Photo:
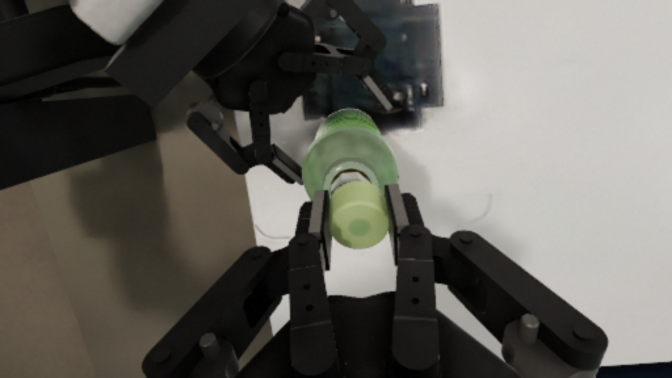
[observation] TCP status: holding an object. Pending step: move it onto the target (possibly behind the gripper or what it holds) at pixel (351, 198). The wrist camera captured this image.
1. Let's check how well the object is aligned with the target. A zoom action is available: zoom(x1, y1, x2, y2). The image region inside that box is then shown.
zoom(290, 120, 430, 260)
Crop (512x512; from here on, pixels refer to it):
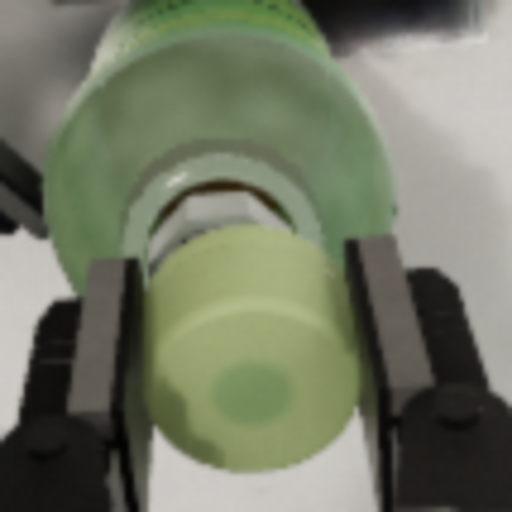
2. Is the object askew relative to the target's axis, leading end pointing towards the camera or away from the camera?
Towards
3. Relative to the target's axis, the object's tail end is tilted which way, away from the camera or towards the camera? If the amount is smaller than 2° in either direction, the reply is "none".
Away
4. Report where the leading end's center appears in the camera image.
[246, 314]
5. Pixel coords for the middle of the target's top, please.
[224, 289]
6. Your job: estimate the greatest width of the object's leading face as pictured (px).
209 px
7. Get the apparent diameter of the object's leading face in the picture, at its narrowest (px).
171 px
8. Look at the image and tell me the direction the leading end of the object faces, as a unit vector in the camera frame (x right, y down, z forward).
[0.01, -0.53, 0.85]
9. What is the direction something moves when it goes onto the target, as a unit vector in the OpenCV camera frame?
[0.02, -0.28, 0.96]
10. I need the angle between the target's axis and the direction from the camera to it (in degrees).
18°
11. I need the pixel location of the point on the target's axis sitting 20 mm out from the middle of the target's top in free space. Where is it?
[226, 334]
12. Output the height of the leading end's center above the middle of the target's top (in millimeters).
13.8 mm
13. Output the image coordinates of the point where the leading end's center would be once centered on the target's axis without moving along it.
[225, 319]
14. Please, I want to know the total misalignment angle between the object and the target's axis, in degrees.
16°
